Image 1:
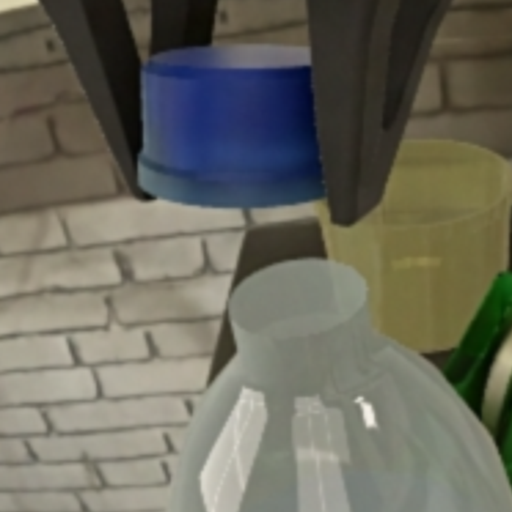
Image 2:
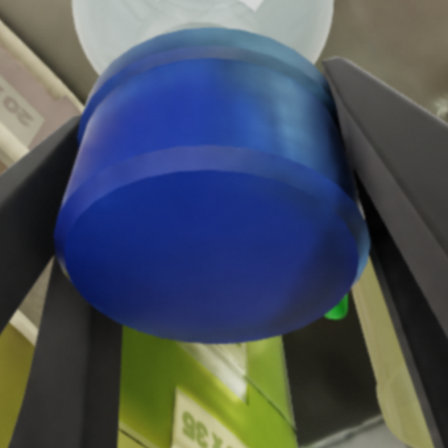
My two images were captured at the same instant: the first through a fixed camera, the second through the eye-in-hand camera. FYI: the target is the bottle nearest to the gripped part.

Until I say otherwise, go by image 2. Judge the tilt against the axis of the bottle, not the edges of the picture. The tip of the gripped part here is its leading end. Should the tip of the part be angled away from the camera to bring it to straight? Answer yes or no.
yes

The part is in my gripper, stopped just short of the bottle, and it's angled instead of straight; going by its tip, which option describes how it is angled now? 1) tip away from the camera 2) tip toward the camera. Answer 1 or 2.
2

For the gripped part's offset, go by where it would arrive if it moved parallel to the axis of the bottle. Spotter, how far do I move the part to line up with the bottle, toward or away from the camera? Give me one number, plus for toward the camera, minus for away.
-5 mm

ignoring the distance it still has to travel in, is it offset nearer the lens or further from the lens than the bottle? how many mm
nearer the lens, 5 mm

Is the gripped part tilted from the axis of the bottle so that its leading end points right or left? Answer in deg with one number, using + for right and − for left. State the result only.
1
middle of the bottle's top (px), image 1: (297, 295)
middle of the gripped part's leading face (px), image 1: (246, 175)
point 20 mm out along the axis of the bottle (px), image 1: (280, 199)
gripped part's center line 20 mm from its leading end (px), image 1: (246, 55)
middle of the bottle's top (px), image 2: (200, 85)
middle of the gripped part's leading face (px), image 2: (211, 135)
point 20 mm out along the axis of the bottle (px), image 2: (198, 141)
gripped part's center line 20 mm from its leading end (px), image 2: (210, 271)
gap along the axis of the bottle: 0.026 m
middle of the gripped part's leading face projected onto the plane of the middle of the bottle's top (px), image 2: (209, 61)
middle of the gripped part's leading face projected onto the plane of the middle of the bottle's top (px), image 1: (271, 306)

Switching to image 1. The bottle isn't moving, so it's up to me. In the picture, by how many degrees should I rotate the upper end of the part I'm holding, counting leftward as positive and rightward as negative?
9°

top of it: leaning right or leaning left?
right
